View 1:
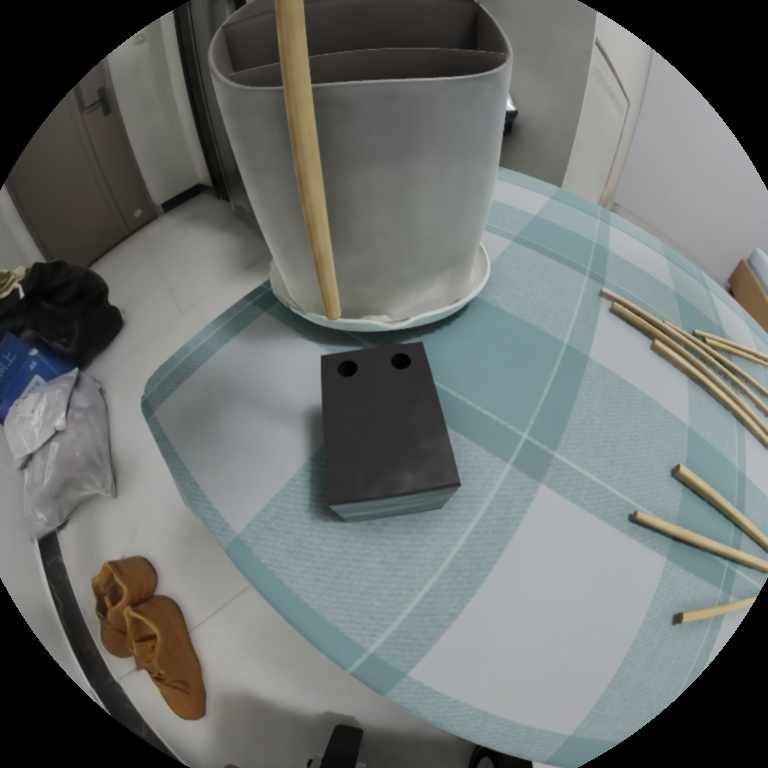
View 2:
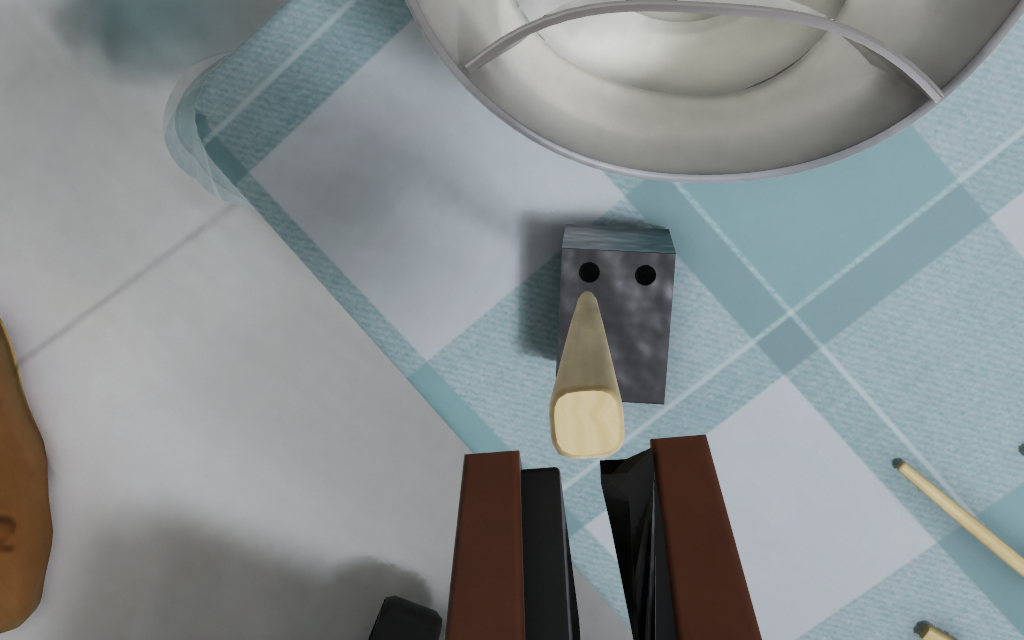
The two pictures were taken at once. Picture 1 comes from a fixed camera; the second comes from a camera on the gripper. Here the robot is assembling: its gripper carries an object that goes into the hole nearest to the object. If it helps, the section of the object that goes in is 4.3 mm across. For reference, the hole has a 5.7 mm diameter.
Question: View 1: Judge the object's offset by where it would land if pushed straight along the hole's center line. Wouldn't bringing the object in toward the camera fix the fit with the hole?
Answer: No

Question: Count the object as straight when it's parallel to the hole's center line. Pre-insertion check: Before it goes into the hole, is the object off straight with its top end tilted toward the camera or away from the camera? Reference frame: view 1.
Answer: Its top end is tilted 12° away from the camera.

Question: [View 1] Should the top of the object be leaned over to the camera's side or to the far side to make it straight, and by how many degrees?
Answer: To the camera's side, 12 degrees.

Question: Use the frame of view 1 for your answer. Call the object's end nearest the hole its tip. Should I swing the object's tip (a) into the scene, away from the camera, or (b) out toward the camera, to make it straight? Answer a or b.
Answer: a
